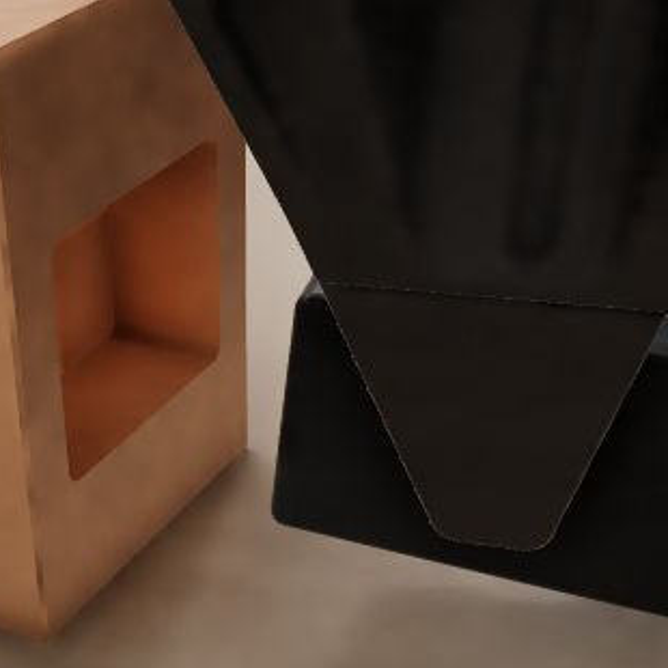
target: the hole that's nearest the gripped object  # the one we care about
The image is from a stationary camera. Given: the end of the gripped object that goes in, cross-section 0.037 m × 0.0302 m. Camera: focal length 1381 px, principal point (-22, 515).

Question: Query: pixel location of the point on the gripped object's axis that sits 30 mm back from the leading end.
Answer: (584, 393)
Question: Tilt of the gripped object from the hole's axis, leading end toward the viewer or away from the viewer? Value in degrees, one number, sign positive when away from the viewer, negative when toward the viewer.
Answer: -12
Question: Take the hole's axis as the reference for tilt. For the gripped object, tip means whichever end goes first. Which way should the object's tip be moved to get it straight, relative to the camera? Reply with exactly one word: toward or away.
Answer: away
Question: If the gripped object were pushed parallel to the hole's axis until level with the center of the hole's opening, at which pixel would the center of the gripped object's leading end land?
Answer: (144, 308)
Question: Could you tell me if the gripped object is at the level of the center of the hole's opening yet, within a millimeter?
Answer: No
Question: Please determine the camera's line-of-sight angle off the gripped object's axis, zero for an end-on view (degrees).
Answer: 81 deg
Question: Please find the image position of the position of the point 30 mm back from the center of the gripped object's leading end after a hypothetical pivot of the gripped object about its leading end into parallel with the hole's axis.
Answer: (578, 394)
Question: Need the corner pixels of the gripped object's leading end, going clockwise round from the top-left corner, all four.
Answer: (371, 167), (340, 377), (264, 527), (291, 297)
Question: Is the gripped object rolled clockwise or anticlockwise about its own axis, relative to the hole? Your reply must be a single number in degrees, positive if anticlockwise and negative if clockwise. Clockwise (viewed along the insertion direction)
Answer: 0
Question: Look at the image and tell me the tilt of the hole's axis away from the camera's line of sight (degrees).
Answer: 61 deg
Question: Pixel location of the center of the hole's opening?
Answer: (145, 307)
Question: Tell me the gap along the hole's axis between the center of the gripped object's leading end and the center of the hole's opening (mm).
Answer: 24.4 mm
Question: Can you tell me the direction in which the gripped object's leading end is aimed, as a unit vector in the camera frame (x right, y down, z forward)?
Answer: [-0.90, -0.23, 0.36]
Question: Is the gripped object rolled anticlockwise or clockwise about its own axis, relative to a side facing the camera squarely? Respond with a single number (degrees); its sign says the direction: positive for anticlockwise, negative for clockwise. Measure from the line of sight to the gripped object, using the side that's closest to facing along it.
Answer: 29
